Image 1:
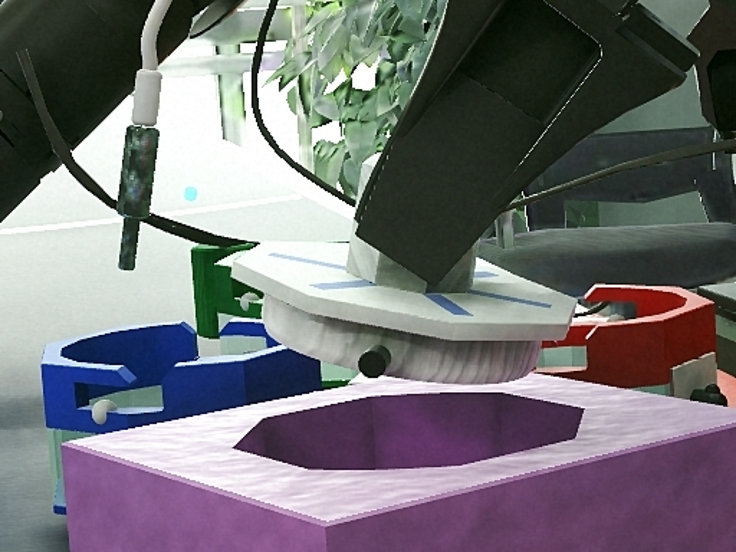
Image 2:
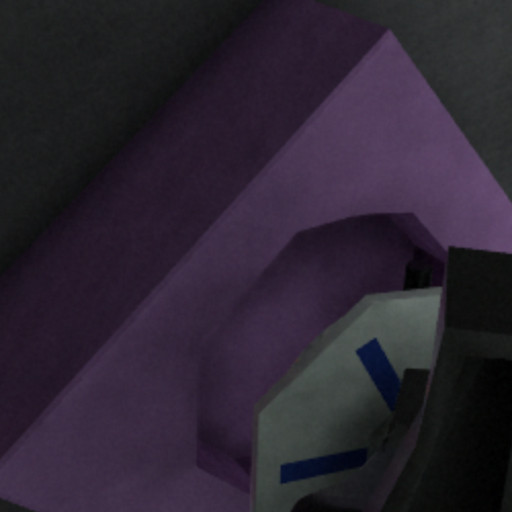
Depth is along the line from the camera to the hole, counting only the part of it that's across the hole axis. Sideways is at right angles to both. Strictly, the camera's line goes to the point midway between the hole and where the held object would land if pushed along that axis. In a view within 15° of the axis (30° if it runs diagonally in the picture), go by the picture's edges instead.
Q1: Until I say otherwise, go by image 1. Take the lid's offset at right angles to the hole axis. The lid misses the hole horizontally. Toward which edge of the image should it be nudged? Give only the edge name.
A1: right
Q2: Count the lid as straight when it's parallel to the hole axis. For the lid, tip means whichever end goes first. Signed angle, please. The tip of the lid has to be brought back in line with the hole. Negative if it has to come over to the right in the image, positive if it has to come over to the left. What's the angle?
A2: -13°
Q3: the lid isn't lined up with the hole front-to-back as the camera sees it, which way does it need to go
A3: forward, toward the camera
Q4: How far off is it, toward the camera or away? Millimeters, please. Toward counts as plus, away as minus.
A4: -3 mm
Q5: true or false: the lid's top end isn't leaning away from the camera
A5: true
